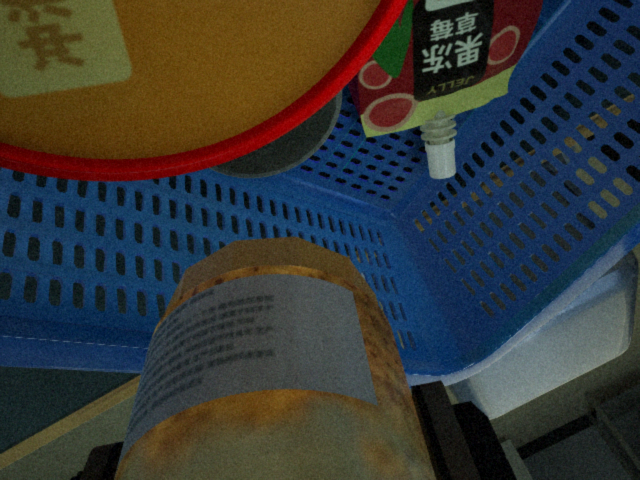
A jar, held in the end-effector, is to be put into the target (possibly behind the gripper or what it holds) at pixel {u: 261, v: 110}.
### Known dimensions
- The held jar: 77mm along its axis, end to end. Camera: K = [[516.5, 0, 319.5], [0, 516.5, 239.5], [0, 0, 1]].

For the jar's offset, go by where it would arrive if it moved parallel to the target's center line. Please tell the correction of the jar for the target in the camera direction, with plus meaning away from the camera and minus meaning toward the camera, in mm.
-10.5 mm

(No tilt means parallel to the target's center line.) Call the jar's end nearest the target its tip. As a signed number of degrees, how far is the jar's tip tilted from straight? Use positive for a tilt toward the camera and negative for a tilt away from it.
-15°

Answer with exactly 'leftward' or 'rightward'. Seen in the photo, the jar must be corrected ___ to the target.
rightward

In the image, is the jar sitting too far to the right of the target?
No

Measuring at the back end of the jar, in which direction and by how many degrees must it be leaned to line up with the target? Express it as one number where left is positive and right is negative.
-10°

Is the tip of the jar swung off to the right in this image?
Yes.

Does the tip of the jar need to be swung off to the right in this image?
No.
